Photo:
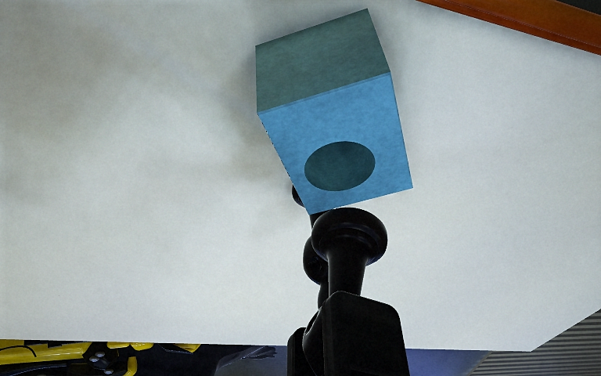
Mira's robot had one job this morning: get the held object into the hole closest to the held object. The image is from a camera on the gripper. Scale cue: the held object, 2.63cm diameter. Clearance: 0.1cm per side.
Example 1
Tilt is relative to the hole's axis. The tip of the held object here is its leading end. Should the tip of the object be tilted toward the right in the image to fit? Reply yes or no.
no
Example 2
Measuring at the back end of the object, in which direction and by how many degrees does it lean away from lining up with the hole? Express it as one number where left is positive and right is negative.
+11°
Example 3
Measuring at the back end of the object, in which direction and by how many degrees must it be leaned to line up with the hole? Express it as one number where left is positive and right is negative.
-11°
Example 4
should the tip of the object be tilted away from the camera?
no
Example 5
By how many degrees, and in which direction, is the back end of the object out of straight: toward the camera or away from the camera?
9°, toward the camera
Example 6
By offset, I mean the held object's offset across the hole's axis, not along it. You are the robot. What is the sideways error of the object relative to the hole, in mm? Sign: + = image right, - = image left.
-0.8 mm
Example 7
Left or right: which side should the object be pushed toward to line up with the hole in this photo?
right
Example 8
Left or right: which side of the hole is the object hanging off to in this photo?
left
